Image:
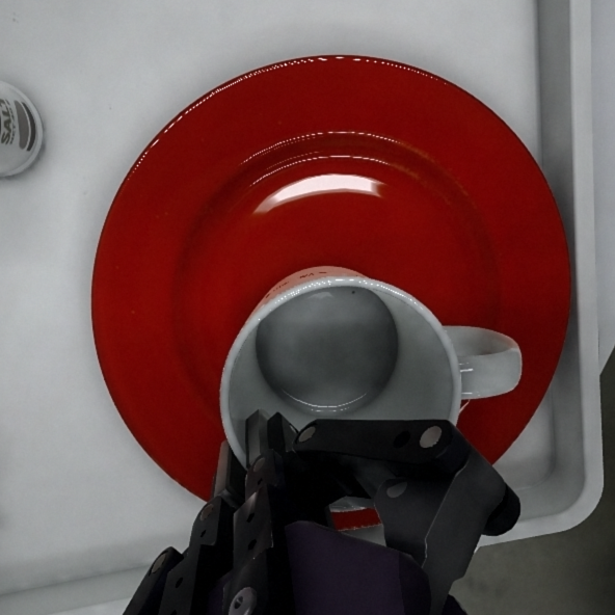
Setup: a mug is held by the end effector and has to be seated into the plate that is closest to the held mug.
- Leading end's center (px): (326, 343)
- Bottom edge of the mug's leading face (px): (326, 418)
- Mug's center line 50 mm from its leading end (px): (332, 366)
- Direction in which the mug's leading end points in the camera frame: [-0.02, -0.10, 0.99]
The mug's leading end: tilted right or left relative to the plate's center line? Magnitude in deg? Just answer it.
Right, 5.1 deg
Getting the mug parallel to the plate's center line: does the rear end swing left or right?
Right
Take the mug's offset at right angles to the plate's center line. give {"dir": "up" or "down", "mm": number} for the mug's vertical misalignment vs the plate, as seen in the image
{"dir": "down", "mm": 17.4}
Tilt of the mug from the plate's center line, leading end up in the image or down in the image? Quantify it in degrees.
Down, 5.5 deg
